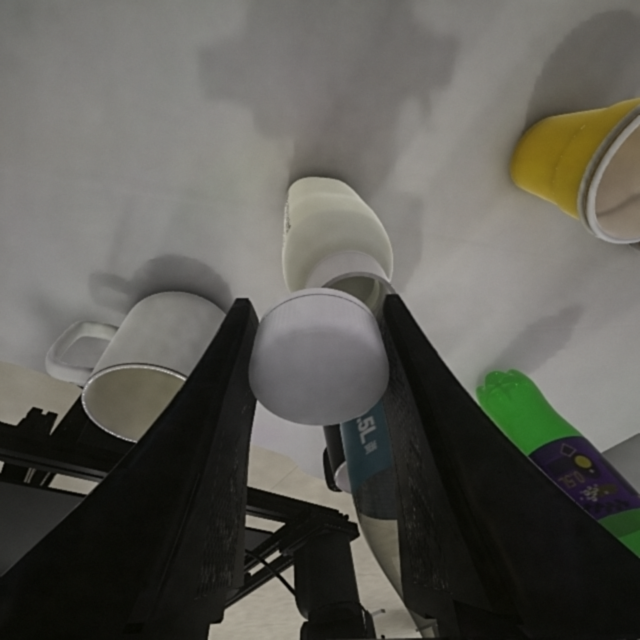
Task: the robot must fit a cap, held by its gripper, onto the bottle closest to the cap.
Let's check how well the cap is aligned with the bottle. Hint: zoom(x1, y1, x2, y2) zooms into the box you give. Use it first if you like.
zoom(160, 130, 470, 440)
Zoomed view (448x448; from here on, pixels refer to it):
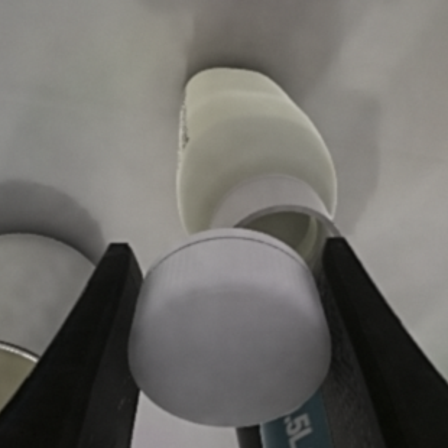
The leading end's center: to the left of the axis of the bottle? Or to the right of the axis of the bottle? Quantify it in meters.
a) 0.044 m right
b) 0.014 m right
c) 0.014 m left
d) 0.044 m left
c
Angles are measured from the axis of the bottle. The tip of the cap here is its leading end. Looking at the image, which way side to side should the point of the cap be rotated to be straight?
Left
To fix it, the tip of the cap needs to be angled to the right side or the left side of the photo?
It needs to be angled to the left side.
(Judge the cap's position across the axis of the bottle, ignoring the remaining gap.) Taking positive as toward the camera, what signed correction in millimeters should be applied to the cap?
-4 mm
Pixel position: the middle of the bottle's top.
(280, 264)
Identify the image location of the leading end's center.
(228, 307)
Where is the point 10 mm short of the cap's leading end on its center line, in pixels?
(229, 337)
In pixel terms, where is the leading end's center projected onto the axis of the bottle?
(294, 304)
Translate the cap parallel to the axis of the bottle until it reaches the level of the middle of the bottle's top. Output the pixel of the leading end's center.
(222, 267)
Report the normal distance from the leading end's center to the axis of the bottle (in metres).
0.015
